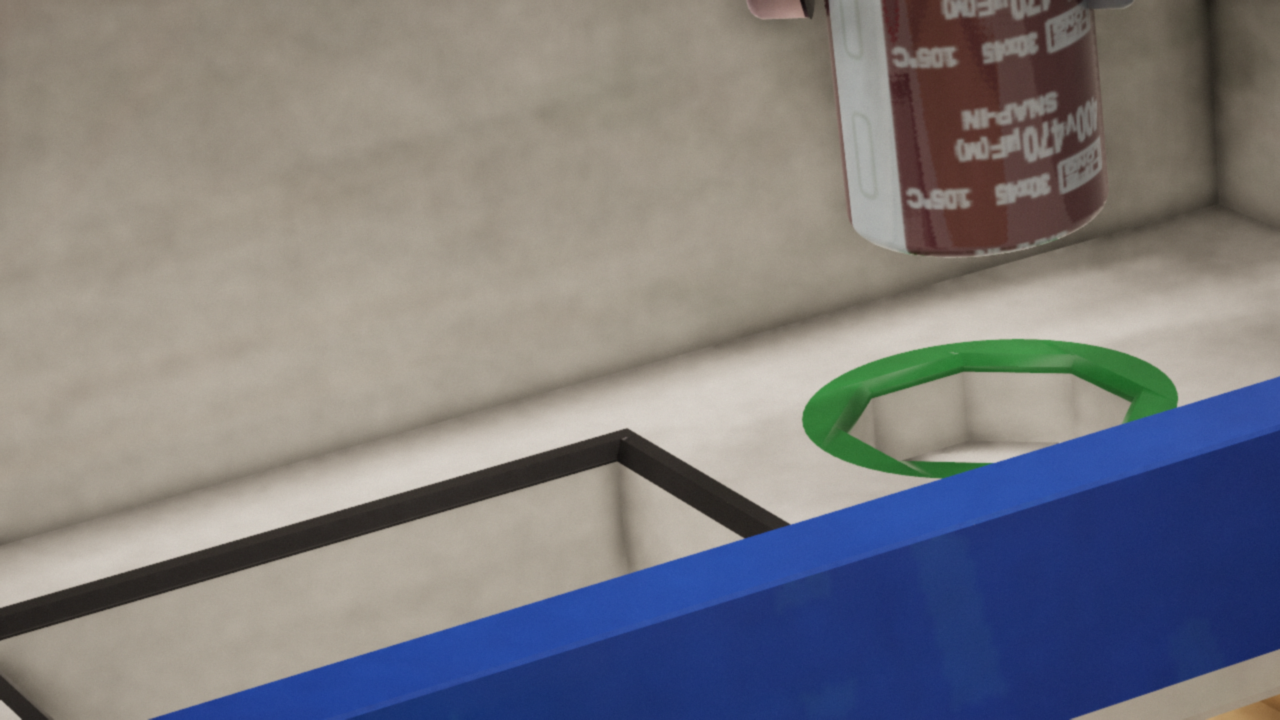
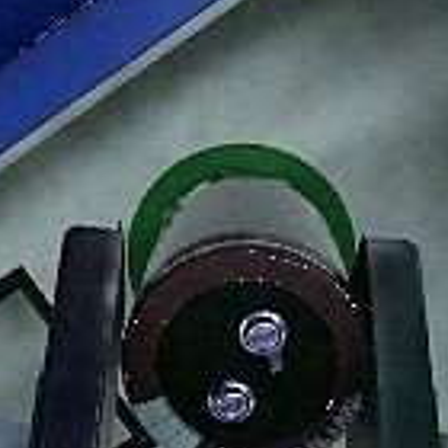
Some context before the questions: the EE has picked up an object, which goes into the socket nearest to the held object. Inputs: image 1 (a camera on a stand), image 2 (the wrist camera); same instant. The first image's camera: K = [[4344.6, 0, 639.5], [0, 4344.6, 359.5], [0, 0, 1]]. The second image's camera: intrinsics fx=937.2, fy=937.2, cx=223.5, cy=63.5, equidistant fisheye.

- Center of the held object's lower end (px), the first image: [978, 212]
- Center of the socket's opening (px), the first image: [988, 406]
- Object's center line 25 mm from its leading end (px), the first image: [959, 9]
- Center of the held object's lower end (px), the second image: [245, 264]
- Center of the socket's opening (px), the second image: [241, 257]
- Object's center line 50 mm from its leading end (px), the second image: [247, 382]
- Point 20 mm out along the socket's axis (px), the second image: [244, 284]
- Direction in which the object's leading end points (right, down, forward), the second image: [0.02, -0.06, 1.00]
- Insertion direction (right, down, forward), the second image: [-0.01, -0.03, 1.00]
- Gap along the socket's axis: 22.6 mm
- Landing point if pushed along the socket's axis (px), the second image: [242, 236]
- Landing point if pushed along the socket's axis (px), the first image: [990, 393]
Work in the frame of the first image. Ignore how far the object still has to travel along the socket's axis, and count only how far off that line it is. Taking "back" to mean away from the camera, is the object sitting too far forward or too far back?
too far back
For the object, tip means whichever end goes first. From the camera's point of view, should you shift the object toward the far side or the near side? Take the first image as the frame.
The near side
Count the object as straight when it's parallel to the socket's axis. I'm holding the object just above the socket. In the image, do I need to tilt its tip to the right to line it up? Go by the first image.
No
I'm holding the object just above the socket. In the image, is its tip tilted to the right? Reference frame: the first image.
Yes
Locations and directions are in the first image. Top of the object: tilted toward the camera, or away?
Toward
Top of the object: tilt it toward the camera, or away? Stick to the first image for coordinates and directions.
Away
